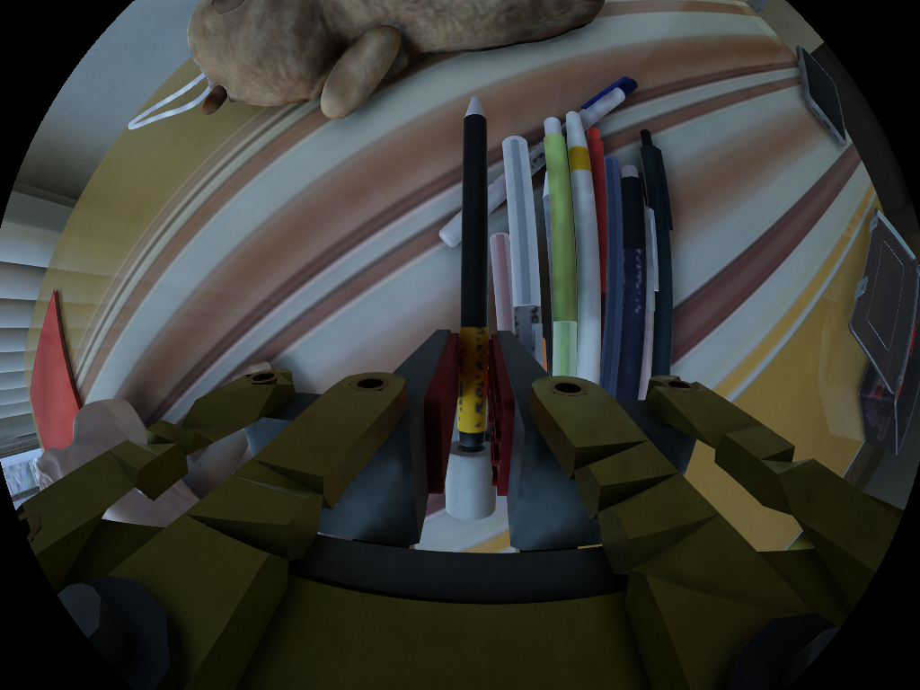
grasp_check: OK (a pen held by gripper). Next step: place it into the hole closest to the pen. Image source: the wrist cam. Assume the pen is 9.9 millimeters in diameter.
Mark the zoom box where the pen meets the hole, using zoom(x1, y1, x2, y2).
zoom(340, 320, 530, 510)
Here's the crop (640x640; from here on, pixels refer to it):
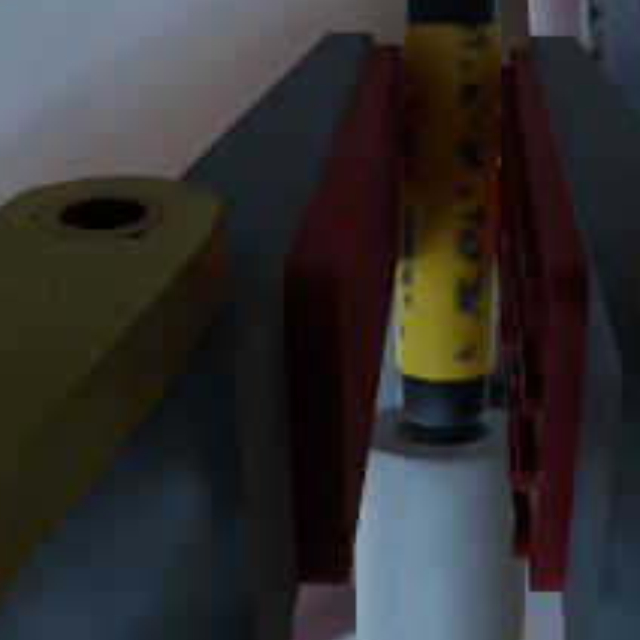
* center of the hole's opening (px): [441, 429]
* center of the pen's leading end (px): [443, 415]
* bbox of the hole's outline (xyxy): [393, 414, 489, 445]
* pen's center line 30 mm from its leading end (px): [449, 129]
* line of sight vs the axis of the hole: 70°
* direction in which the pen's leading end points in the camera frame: [-0.01, 1.00, 0.04]
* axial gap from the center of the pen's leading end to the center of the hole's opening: 5 mm
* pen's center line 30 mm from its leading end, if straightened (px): [443, 129]
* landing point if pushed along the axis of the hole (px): [443, 457]
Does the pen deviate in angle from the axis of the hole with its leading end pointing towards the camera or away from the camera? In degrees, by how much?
away, 1°
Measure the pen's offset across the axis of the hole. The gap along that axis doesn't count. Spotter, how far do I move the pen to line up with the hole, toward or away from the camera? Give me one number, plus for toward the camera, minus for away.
-9 mm
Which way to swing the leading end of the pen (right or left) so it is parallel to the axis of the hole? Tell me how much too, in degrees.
right, 1°
